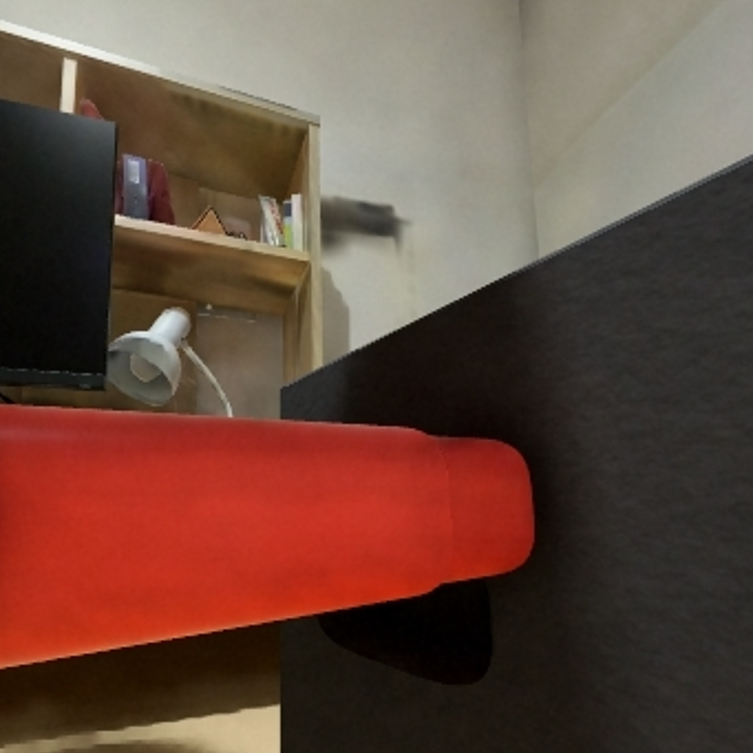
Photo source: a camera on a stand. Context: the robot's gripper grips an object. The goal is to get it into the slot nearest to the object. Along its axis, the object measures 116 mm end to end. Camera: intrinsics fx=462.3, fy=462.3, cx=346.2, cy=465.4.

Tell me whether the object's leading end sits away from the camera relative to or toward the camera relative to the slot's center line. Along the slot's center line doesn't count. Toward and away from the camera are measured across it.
Toward
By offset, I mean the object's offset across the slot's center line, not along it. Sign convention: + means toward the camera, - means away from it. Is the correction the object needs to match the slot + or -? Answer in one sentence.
The correction is -.
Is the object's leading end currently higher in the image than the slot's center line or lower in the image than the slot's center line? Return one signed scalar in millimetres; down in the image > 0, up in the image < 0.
-14
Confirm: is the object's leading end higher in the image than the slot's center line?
Yes
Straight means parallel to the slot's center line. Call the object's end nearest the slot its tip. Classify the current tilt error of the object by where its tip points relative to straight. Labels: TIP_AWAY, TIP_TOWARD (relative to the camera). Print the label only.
TIP_TOWARD
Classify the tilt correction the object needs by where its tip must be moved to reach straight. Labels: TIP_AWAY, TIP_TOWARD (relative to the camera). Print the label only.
TIP_AWAY
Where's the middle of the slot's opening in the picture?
[384, 602]
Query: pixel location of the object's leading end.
[418, 508]
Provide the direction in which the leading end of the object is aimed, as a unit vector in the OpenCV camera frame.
[0.85, 0.01, 0.52]
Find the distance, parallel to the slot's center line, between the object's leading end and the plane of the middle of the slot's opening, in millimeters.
3 mm
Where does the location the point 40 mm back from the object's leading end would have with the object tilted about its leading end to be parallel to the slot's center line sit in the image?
[130, 508]
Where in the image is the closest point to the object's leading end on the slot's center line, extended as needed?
[372, 604]
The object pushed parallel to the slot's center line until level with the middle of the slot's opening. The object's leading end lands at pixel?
[431, 508]
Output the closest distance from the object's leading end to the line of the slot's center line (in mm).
19 mm
